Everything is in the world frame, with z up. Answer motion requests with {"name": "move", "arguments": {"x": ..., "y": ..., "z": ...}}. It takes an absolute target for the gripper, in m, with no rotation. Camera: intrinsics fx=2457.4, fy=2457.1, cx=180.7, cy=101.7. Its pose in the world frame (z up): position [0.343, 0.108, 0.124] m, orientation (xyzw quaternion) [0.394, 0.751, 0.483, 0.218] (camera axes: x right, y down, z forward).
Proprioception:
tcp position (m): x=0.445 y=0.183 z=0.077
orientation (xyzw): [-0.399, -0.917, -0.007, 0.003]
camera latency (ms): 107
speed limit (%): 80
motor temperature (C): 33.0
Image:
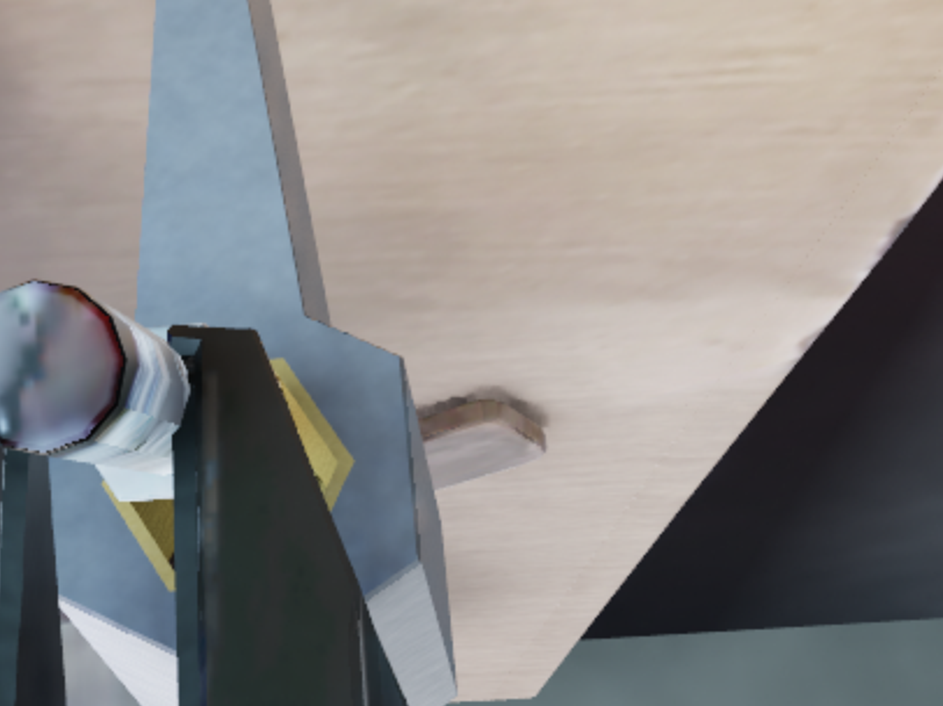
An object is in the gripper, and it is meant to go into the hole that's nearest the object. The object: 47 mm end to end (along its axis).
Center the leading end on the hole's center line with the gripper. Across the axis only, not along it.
{"name": "move", "arguments": {"x": 0.444, "y": 0.184, "z": 0.074}}
